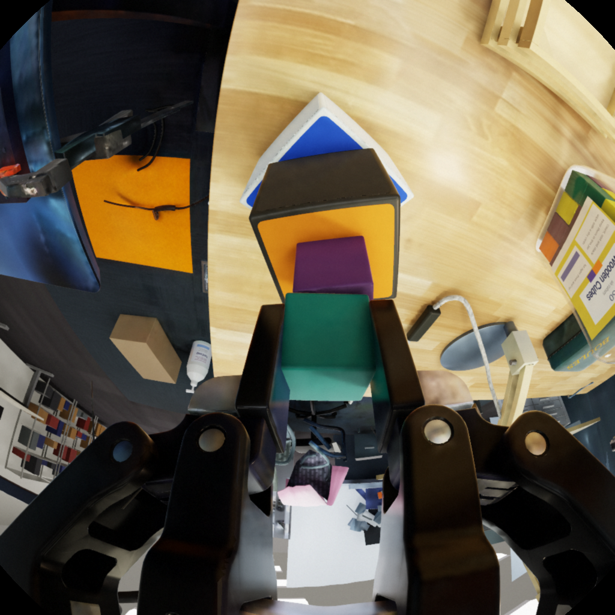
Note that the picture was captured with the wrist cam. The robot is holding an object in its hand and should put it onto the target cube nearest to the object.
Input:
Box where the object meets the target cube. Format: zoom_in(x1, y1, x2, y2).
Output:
zoom_in(220, 200, 420, 400)
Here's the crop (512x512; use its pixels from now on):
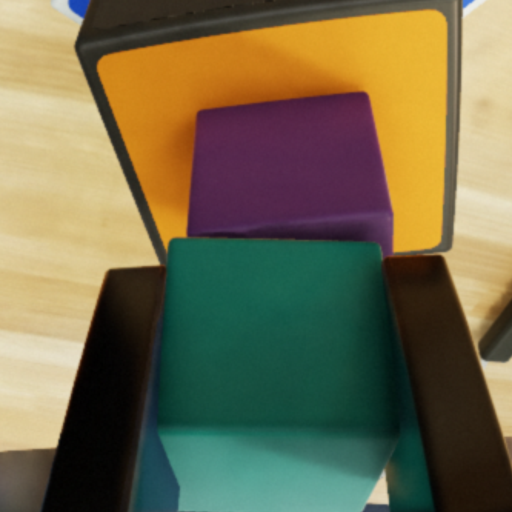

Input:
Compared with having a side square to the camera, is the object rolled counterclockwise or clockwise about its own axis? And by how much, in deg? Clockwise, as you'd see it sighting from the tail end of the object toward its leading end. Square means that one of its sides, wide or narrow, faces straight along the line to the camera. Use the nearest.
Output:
clockwise, 3 degrees

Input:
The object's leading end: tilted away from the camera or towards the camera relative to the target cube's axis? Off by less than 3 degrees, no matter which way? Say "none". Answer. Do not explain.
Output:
none

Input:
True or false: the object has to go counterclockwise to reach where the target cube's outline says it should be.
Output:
True.

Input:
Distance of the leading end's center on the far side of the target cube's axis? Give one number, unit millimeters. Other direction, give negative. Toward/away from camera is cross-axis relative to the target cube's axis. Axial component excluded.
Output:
+0.2

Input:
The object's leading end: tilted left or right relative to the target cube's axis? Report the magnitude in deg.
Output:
right, 1 degree

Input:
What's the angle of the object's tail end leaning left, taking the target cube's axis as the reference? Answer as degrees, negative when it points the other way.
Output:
+1

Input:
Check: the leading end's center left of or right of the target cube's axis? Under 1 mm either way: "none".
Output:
left

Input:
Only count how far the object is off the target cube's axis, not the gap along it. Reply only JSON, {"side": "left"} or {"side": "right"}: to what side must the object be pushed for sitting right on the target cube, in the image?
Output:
{"side": "right"}

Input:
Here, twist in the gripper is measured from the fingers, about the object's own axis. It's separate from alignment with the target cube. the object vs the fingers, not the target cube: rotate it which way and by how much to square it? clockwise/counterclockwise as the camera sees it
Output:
counterclockwise, 5°

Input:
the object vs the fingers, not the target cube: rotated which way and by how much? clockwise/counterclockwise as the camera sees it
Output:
clockwise, 5°

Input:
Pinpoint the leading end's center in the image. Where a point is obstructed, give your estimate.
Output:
[270, 299]

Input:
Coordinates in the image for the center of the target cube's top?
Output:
[298, 289]

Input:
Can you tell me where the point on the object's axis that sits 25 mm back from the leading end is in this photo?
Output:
[271, 479]

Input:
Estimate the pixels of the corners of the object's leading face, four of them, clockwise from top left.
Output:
[167, 233], [381, 238], [351, 351], [179, 348]

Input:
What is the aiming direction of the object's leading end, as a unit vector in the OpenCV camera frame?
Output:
[0.03, -0.79, 0.61]

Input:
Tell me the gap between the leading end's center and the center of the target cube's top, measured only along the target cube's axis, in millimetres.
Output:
1.3 mm

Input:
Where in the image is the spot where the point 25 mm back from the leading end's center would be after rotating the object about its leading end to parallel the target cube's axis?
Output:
[273, 477]

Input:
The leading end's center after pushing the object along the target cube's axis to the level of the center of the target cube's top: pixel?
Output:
[270, 291]

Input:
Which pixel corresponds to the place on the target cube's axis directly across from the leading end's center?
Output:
[299, 297]
